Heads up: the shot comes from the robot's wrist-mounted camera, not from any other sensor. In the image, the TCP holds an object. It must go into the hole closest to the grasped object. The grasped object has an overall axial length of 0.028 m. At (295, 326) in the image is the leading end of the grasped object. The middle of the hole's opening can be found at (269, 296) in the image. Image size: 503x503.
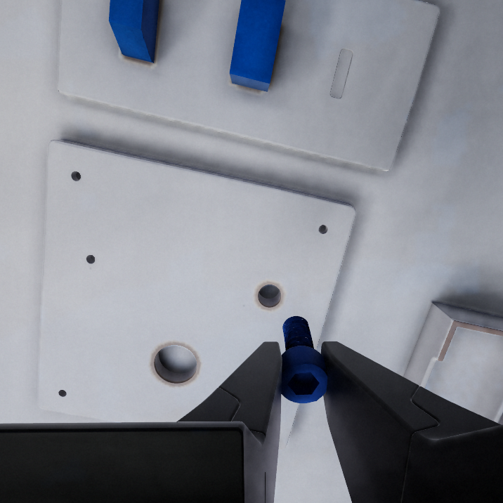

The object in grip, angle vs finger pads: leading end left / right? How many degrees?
Right, 1°

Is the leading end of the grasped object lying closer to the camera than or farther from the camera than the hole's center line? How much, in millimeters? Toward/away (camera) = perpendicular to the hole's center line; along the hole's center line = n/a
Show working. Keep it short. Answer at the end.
Leading end at (295, 326), hole at (269, 296)
Gap along the axis ≈ 36.8 mm
Pushed straight in, it lands at (286, 288)
Its miss has a component of 4.3 px closer to the camera
Scale that way ≈ 2.43 px/mm
Offset = 4.3 / 2.43 = 1.8 mm
Answer: Closer, 1.8 mm

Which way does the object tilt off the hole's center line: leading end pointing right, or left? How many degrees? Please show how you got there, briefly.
Leading end at (295, 326)
20 mm back along its center line: (300, 364)
If it were straight, that would be at (302, 356)
The difference has a component of 2.7 px left
At about 3.85 px/mm, that's 2.7 / 3.85 = 0.7 mm
Its tail end leans asin(0.7 / 20) = 2° that way, so its leading end points right
Answer: Right, 2°

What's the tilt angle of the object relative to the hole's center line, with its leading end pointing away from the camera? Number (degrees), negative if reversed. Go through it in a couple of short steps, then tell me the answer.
Leading end at (295, 326)
20 mm back along its center line: (300, 364)
If it were straight, that would be at (302, 356)
The difference has a component of 7.6 px farther from the camera
At about 3.4 px/mm, that's 7.6 / 3.4 = 2.2 mm
Its tail end leans asin(2.2 / 20) = 6° that way, so its leading end points closer to the camera
Answer: -6
